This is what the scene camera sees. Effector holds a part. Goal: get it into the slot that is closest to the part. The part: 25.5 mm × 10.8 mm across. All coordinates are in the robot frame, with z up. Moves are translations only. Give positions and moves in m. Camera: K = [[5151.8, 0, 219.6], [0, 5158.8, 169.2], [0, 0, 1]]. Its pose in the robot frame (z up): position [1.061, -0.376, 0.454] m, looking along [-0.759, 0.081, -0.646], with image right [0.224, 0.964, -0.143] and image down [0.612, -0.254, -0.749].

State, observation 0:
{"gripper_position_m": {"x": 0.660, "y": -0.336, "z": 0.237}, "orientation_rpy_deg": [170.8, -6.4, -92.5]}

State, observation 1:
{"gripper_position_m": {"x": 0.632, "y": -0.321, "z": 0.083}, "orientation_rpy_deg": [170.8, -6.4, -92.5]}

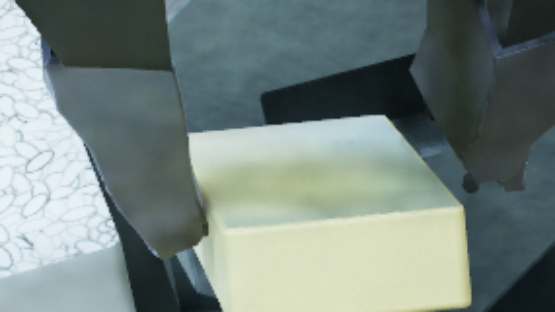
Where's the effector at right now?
{"x": 0.632, "y": -0.321, "z": 0.083}
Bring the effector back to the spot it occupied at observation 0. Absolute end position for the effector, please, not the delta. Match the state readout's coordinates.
{"x": 0.660, "y": -0.336, "z": 0.237}
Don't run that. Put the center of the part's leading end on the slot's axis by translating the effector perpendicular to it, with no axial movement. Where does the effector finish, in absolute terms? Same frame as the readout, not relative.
{"x": 0.631, "y": -0.307, "z": 0.085}
